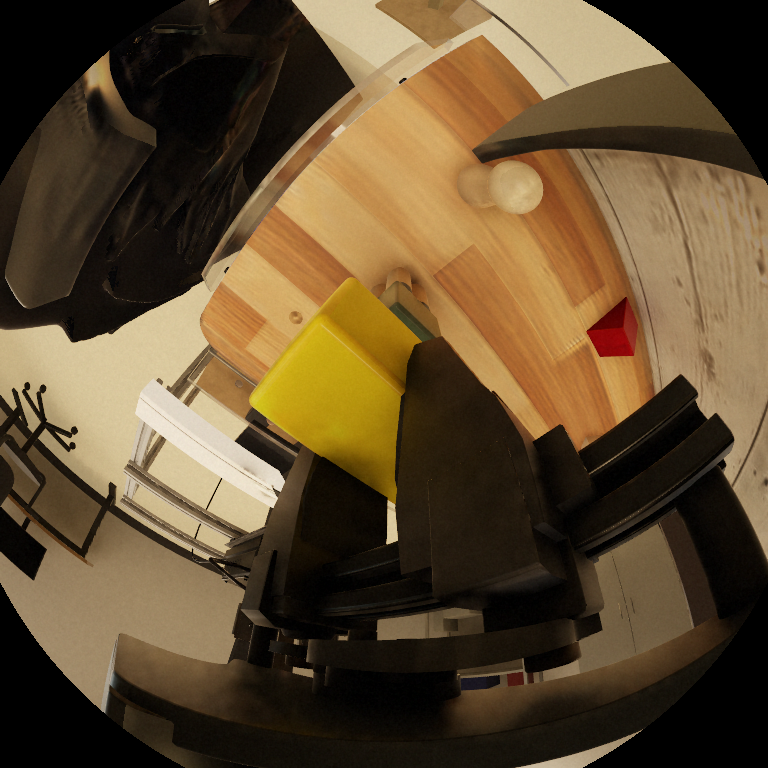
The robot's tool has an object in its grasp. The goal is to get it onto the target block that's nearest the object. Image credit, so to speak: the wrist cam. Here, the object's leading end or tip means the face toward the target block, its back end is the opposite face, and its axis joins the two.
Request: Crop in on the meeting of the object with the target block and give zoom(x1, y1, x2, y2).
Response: zoom(250, 230, 610, 590)
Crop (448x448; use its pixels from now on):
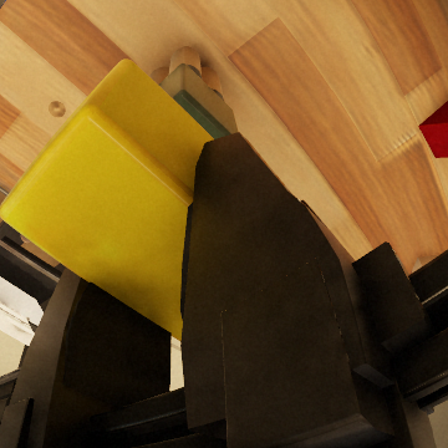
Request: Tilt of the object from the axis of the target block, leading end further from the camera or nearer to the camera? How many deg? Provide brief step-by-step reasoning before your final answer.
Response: Leading end at (182, 186)
20 mm back along its center line: (175, 244)
If it were straight, that would be at (181, 248)
The difference has a component of 3.9 px nearer to the camera
At about 3.59 px/mm, that's 3.9 / 3.59 = 1.1 mm
Its back end leans asin(1.1 / 20) = 3° that way, so its leading end points further from the camera
Final answer: further, 3°
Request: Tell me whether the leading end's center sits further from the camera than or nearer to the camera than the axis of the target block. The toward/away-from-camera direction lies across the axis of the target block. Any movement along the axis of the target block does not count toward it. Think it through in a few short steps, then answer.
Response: Leading end at (182, 186), target block at (181, 148)
Gap along the axis ≈ 32.4 mm
Pushed straight on, it lands at (183, 123)
Its miss has a component of 24.2 px nearer to the camera
Scale that way ≈ 2.78 px/mm
Offset = 24.2 / 2.78 = 8.7 mm
Final answer: nearer
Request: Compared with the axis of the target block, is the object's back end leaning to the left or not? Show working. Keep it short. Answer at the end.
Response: Leading end at (182, 186)
20 mm back along its center line: (175, 244)
If it were straight, that would be at (181, 248)
The difference has a component of 5.6 px to the left
At about 5.18 px/mm, that's 5.6 / 5.18 = 1.1 mm
Its back end leans asin(1.1 / 20) = 3° that way, so its leading end points to the right
Final answer: yes
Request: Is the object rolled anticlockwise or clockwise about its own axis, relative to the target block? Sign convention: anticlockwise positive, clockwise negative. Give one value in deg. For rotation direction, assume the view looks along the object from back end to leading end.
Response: 0
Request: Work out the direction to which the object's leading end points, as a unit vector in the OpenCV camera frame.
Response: [0.10, -0.56, 0.82]
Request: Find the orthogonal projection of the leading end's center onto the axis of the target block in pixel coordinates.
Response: (180, 214)
